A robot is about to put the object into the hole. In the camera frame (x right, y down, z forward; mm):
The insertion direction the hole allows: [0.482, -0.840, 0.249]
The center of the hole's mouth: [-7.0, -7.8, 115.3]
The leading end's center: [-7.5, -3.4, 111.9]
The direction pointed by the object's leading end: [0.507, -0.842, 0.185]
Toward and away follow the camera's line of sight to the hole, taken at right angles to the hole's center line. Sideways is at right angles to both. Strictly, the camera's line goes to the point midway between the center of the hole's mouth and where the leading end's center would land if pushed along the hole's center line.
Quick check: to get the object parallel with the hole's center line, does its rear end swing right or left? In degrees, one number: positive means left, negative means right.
-0.9

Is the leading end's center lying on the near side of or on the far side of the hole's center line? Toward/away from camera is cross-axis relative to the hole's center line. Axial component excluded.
Near side

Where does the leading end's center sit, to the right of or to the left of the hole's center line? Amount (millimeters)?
1.5 mm right

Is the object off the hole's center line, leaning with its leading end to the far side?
No
